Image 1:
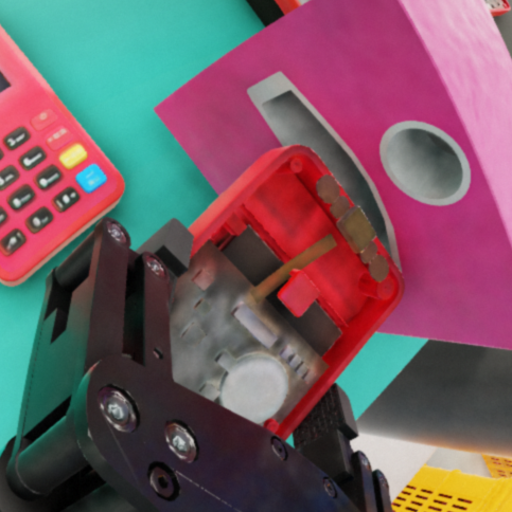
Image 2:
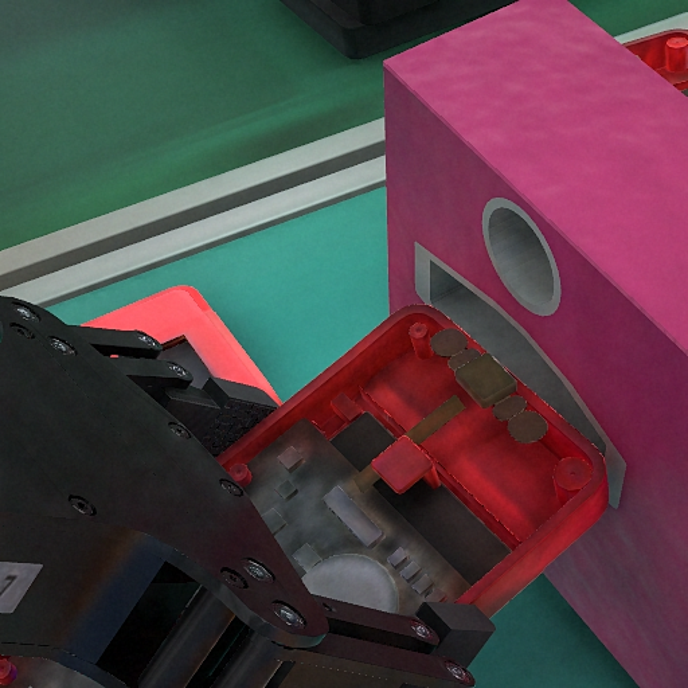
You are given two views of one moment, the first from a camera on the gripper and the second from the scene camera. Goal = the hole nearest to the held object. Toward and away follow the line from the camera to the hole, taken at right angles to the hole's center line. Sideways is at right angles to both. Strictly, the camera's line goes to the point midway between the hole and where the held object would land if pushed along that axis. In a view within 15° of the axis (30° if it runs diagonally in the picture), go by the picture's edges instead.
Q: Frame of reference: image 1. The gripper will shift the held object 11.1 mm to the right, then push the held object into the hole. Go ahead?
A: No. That move goes the wrong way. Swing the held object's rear end 13° nearer to the camera, pivoting on its leading end. Shift the held object 11.1 mm to the left. Then slide it straight in.
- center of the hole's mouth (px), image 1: (337, 180)
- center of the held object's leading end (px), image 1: (354, 216)
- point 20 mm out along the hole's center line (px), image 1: (300, 219)
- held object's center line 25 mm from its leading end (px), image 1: (301, 276)
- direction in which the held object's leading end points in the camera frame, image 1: [0.64, -0.76, 0.12]
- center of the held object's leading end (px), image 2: (517, 385)
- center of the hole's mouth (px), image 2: (512, 359)
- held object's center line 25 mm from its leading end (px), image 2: (428, 461)
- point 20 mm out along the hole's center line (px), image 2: (436, 399)
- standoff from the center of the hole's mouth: 6.3 mm
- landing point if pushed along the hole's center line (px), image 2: (541, 372)
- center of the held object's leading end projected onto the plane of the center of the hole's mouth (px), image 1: (365, 204)
